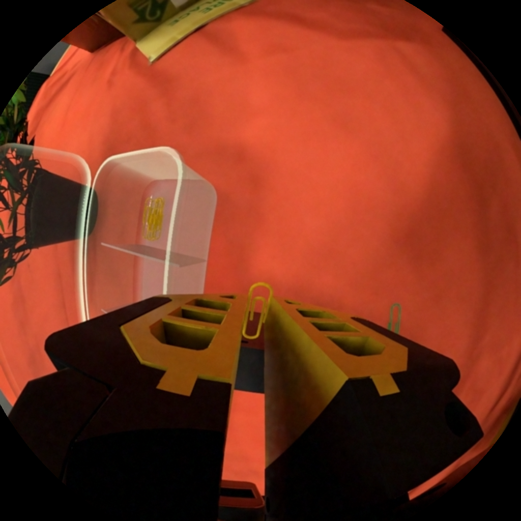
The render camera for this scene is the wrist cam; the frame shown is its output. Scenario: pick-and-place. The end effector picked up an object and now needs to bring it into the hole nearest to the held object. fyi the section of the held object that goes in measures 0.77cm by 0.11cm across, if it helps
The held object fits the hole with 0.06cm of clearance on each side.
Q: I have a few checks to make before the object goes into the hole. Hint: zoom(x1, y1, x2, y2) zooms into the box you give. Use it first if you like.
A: zoom(190, 280, 290, 380)
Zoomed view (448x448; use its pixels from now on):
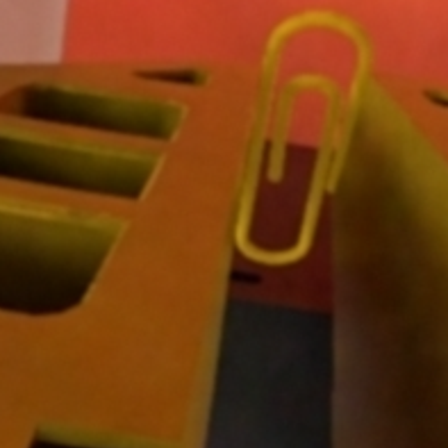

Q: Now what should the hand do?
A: Swing the object's rear end 26 degrees further from the camera, pivoting on its leading end. Roll it 3 degrees clockwise, as seen from its rear end. Move the object 5 mm to the left. Then push it straight in.

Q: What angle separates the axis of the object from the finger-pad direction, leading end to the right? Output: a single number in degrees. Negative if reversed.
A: 1
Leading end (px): (269, 260)
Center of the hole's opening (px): (222, 273)
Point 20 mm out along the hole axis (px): (247, 103)
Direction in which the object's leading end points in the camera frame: [-0.14, 0.83, 0.54]
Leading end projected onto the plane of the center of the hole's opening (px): (265, 281)
